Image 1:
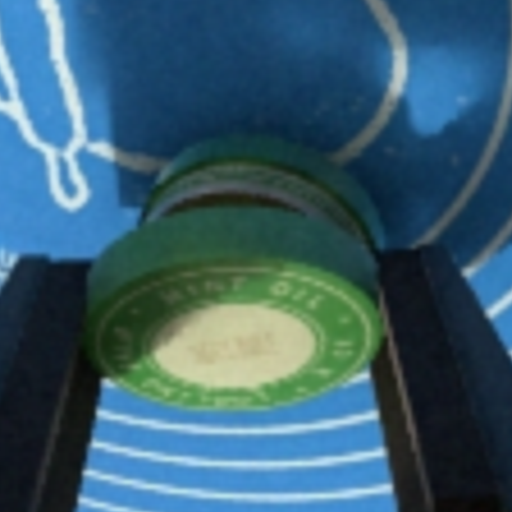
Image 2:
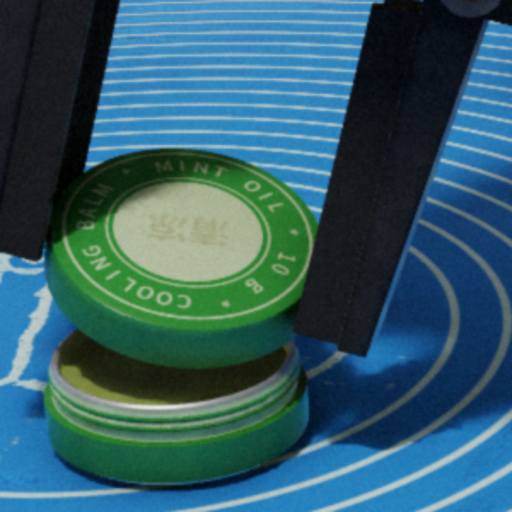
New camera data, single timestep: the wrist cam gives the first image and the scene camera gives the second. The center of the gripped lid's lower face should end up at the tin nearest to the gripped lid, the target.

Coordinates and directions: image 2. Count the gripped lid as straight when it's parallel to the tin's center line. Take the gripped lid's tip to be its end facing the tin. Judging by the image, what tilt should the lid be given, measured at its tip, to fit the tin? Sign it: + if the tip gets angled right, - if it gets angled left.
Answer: 8°
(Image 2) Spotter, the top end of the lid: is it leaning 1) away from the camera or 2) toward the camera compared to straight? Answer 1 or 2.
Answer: 2
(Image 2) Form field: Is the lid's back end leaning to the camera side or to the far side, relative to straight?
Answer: The back end leans 19° to the camera side.
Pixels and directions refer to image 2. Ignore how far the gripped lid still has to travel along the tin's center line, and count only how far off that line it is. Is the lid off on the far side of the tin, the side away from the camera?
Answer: Yes
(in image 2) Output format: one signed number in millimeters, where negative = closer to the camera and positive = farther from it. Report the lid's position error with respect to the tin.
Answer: 8
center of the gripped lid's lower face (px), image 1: (234, 294)
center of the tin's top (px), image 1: (248, 286)
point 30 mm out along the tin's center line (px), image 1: (201, 431)
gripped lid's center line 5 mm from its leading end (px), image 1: (234, 323)
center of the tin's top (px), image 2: (173, 351)
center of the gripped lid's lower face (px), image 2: (183, 271)
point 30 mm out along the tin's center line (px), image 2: (161, 182)
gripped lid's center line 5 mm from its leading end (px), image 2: (186, 248)
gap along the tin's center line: 0.011 m
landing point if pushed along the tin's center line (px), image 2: (187, 330)
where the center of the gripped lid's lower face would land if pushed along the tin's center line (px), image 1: (249, 247)
